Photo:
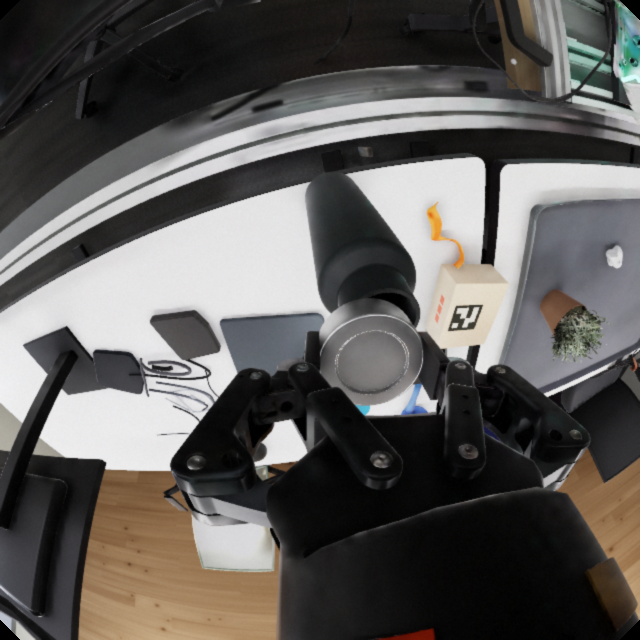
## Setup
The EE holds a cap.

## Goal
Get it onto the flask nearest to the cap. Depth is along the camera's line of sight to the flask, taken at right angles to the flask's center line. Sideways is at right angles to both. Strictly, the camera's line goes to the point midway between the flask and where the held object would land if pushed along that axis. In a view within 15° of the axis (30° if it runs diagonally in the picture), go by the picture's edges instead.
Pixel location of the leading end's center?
(366, 344)

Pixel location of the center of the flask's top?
(382, 322)

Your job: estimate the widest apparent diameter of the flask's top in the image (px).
80 px

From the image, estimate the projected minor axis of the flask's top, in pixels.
59 px

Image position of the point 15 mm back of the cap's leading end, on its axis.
(370, 357)

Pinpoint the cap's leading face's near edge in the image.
(350, 300)

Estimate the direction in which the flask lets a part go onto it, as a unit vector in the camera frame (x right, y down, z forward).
[-0.08, -0.63, 0.77]

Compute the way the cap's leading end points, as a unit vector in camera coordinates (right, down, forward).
[-0.01, -0.40, 0.92]

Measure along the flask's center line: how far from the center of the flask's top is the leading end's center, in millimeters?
13.4 mm

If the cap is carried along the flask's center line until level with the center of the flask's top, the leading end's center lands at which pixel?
(362, 329)

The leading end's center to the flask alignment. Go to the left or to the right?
right

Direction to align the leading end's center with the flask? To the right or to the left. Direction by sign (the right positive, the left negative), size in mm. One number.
+13.3

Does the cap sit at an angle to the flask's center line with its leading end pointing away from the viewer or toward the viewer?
away

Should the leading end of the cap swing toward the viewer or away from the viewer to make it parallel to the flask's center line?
toward
